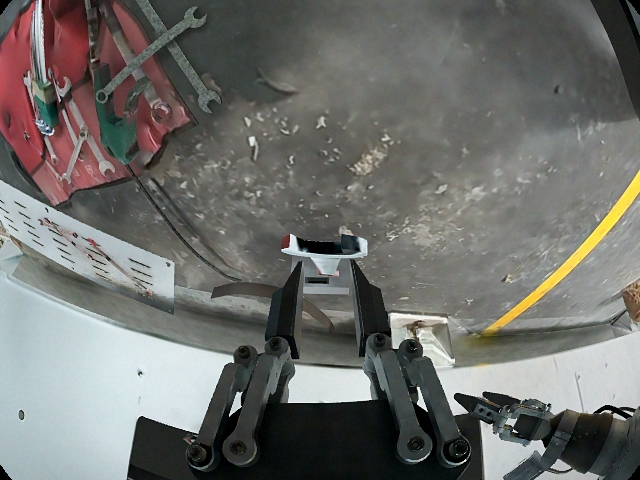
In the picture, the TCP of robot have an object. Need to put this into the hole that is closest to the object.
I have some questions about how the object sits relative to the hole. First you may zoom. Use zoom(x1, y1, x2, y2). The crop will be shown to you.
zoom(280, 210, 380, 310)
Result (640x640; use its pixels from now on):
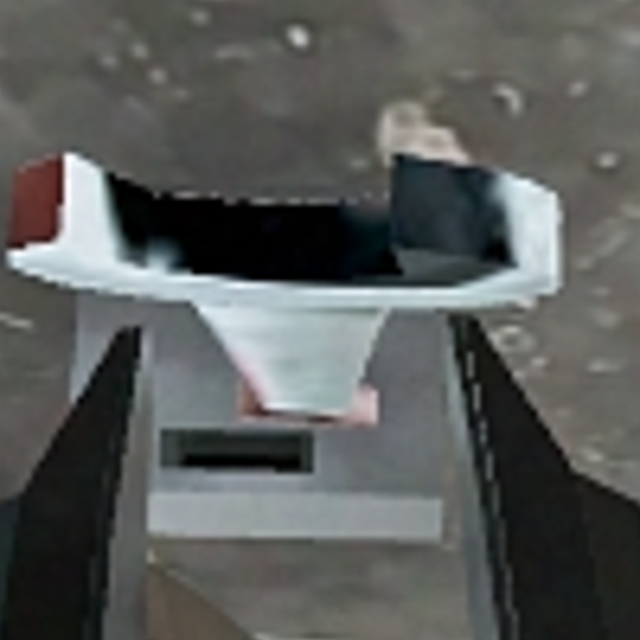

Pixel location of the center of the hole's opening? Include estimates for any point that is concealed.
x=236, y=450

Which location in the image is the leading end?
x=307, y=407

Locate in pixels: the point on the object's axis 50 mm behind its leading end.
x=303, y=391

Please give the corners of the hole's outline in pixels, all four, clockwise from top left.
x=171, y=431, x=302, y=434, x=301, y=470, x=169, y=466

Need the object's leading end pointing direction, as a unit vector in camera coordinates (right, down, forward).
[0.04, 0.17, 0.98]

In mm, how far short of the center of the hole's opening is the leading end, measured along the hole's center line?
Can't tell exactly when looking along the axis: probably 0 to 25 mm. A side view would settle it.

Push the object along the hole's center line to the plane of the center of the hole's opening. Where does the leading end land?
x=311, y=425

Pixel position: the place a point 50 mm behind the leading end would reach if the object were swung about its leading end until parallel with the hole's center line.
x=288, y=318

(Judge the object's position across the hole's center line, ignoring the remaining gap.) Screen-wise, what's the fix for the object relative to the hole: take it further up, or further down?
Take it further down on the screen.

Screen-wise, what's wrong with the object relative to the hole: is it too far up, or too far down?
It's too far up on the screen.

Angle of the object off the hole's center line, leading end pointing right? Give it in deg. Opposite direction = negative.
-2

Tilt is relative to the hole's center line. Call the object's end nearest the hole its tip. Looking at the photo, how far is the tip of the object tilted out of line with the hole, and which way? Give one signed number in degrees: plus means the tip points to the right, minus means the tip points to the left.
-2°

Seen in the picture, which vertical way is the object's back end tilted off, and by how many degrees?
Down, 13°

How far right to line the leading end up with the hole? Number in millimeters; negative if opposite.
-13.8

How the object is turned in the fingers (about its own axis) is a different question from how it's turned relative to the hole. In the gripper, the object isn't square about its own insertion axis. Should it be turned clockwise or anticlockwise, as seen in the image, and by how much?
anticlockwise, 5°
